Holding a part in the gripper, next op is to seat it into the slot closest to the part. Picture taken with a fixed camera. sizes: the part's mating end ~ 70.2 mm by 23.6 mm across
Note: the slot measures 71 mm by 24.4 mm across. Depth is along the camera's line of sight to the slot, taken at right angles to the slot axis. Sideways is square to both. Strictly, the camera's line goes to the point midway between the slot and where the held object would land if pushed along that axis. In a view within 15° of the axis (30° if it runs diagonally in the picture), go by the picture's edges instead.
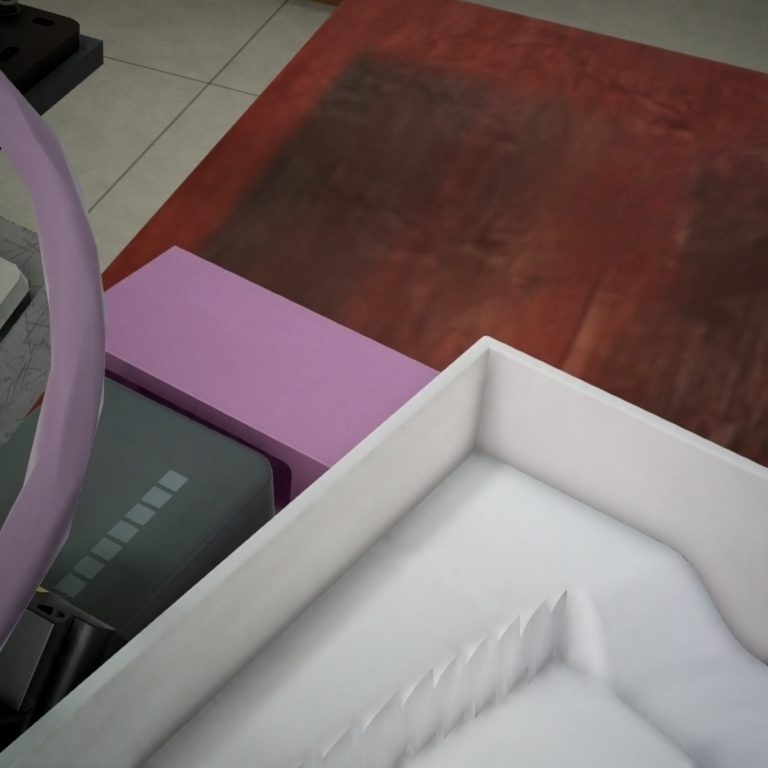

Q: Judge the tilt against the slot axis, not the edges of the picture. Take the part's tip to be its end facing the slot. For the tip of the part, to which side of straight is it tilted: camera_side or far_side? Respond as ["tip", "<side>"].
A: ["tip", "camera_side"]
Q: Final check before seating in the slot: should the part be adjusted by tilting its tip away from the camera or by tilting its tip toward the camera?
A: It should be adjusted by tilting its tip 5.1° away from the camera.
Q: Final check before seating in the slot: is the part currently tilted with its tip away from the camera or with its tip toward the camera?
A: It is tilted with its tip 5.1° toward the camera.
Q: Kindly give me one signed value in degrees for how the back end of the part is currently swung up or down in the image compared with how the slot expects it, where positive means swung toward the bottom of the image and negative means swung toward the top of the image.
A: +4.7°
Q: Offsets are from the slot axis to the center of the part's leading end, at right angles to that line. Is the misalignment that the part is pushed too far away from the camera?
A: No
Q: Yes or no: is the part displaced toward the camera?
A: Yes
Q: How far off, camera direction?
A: 3 mm too close to the camera.
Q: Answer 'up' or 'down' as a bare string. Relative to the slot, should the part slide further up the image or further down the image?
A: down
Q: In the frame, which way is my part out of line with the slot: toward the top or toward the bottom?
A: top
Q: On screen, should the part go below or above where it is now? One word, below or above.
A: below
